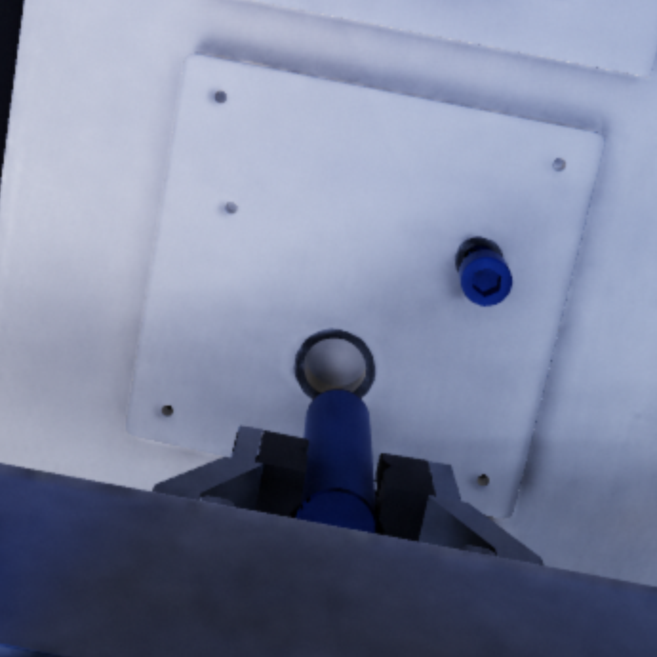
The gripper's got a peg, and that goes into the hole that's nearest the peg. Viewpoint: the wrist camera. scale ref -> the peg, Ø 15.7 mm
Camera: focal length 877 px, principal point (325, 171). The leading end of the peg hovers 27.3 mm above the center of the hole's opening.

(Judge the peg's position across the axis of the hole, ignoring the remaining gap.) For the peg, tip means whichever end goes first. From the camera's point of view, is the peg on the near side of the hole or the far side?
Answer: The far side.
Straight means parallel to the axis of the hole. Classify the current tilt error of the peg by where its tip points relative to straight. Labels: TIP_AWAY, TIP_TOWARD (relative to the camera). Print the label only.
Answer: TIP_AWAY
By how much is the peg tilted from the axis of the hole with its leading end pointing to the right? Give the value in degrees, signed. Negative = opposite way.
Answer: -4
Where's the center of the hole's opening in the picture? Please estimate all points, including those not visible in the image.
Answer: (334, 368)
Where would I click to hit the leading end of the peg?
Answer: (337, 418)
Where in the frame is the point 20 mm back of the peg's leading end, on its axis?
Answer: (337, 456)
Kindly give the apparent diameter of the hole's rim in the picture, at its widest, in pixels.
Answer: 63
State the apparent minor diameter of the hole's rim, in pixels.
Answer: 59
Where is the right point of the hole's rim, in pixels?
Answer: (365, 374)
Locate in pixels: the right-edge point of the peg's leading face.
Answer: (369, 424)
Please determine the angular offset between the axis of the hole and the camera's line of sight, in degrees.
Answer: 22
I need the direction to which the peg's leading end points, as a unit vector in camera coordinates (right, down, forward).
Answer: [0.02, -0.14, 0.99]
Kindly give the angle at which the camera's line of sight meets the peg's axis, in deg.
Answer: 24
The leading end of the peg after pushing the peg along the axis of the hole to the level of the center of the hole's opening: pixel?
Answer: (345, 375)
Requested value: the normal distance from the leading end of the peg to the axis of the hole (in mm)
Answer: 3.5
